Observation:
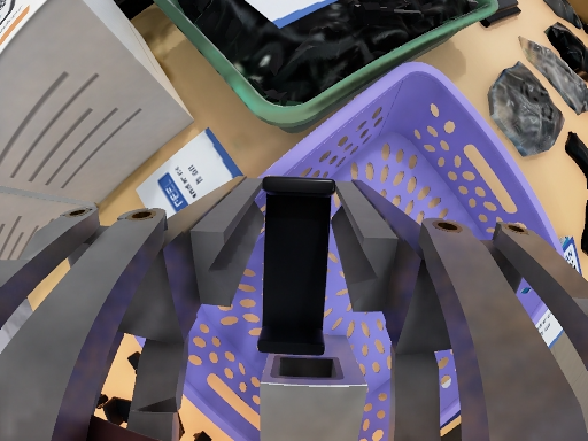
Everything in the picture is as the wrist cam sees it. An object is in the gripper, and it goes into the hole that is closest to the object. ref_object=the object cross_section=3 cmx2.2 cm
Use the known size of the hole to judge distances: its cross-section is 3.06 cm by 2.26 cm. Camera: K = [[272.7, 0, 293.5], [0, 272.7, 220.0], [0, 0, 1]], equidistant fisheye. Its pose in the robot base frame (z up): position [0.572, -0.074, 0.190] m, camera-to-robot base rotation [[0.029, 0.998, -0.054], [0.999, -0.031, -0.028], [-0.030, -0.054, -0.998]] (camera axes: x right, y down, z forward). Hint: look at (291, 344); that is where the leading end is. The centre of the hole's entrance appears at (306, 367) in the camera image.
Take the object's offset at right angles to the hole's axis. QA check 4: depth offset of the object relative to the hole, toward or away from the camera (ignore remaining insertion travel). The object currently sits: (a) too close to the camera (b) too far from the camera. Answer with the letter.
a

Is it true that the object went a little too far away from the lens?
No

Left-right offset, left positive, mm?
8 mm

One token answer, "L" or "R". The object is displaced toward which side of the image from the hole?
L

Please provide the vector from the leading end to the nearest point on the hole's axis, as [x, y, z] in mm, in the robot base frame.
[0.6, 8.6, -15.0]

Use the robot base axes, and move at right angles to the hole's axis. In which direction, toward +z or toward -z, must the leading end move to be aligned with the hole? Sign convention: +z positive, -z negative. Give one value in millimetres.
-15

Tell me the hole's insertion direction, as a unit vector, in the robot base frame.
[1.00, -0.07, 0.00]

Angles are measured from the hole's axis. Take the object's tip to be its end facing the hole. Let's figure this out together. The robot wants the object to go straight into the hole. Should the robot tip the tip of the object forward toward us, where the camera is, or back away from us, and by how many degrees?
Forward toward us, 5 degrees.

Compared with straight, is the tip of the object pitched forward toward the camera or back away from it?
The tip is pitched back away from the camera.

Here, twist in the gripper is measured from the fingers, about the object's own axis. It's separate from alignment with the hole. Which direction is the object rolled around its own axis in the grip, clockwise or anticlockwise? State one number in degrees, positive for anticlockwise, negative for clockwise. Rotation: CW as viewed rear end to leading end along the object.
1
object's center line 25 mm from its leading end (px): (293, 295)
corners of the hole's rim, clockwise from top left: (280, 357), (333, 358), (337, 377), (276, 375)
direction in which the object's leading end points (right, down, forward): [-0.05, 1.00, 0.03]
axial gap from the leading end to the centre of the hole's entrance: 20 mm
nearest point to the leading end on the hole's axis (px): (309, 334)
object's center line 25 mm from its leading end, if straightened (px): (293, 294)
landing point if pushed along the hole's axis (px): (289, 379)
